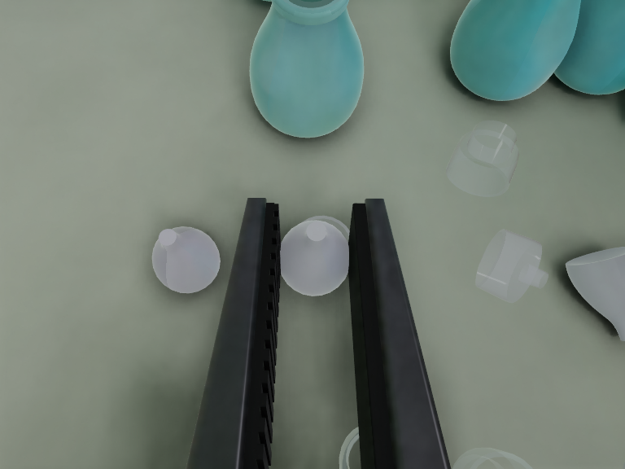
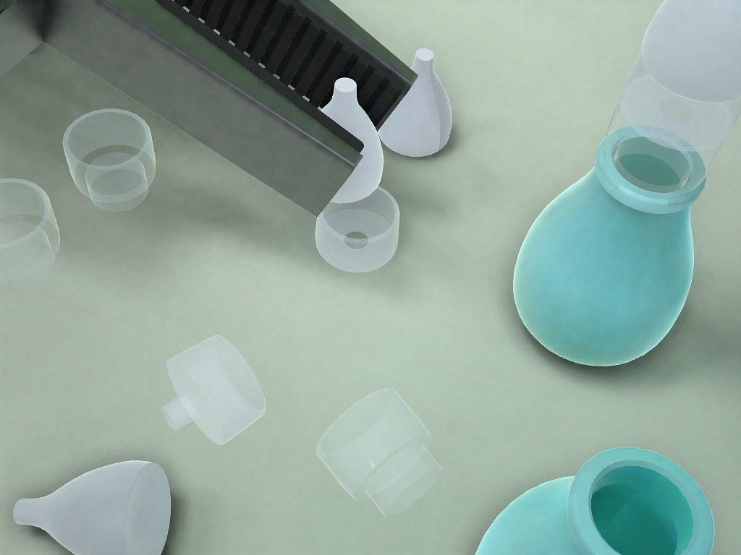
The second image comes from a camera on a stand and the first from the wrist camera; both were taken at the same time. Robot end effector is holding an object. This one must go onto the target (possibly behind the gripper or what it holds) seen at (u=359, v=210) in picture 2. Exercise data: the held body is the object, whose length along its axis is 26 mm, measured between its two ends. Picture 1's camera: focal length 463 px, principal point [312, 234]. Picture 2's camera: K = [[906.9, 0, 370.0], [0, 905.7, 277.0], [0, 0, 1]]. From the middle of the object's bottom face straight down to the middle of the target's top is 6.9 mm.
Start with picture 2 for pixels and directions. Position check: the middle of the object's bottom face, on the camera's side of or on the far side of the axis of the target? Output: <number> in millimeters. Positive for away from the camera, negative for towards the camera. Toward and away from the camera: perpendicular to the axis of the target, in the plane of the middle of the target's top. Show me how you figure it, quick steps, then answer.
Picture 2: leading end at [339, 172], target at [359, 210]
Picture 1: leading end at [314, 261], target at [322, 245]
Let g be the gap along the axis, d the offset away from picture 2's camera, and s the offset to the right in picture 2
s ≈ -5.2 mm
In picture 2 it looks 8.4 mm out along the axis: 0.65 g + 0.76 d + 0.01 s = 8.4
In picture 1 it looks -4.9 mm out along the axis: 0.3 g - 0.53 d + 0.79 s = -4.9
Solving: g = 6.8 mm, d = 5.3 mm
Final answer: 5.3
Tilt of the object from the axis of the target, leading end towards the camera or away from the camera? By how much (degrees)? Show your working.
If it were straight, the object would be seen about 43° from end-on
It's seen about 44° from end-on
Its tail end leans 44 - 43 = 1° away from the camera, so its leading end points towards the camera
Final answer: 1 deg towards
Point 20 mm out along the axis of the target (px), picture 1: [327, 222]
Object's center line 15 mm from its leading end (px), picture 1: [315, 245]
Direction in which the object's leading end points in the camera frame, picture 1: [-0.02, 0.32, 0.95]
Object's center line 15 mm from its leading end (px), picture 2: [342, 124]
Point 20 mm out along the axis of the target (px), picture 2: [364, 150]
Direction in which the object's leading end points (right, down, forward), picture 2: [-0.08, 0.60, 0.79]
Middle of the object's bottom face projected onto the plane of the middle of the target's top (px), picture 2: [338, 192]
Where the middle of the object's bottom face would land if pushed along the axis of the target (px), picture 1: [313, 267]
